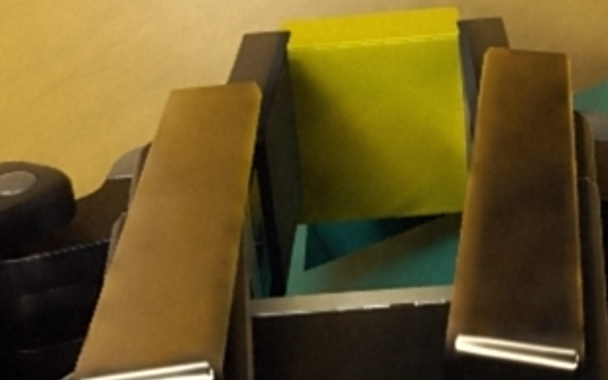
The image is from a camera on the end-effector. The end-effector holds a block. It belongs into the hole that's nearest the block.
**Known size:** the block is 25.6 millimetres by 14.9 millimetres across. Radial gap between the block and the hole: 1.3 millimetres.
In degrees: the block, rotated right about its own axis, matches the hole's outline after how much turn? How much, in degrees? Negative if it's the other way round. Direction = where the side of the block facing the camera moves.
-1
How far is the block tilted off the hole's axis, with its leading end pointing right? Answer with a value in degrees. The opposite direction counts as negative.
-20
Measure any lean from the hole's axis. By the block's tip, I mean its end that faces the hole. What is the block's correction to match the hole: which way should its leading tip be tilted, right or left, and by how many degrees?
Right, 20 degrees
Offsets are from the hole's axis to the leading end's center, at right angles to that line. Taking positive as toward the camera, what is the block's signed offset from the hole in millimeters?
+11.6 mm
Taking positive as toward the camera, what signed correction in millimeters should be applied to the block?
-11.6 mm
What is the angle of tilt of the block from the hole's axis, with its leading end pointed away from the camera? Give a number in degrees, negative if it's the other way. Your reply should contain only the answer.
-2
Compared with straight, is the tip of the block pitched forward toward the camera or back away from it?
The tip is pitched forward toward the camera.
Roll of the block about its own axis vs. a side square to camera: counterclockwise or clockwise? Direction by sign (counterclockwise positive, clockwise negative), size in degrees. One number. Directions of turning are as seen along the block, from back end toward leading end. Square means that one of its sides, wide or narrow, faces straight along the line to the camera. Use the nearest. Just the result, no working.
-2
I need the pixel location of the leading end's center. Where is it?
(384, 199)
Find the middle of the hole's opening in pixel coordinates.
(387, 210)
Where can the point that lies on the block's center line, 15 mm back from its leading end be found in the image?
(375, 101)
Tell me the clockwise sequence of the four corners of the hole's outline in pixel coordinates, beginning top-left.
(307, 216), (467, 151), (475, 203), (303, 272)
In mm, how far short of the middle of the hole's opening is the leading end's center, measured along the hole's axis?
7.4 mm
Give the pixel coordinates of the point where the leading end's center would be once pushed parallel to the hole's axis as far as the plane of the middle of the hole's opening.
(405, 240)
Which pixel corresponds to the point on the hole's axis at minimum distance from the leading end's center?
(367, 171)
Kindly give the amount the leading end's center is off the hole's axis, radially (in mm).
11.6
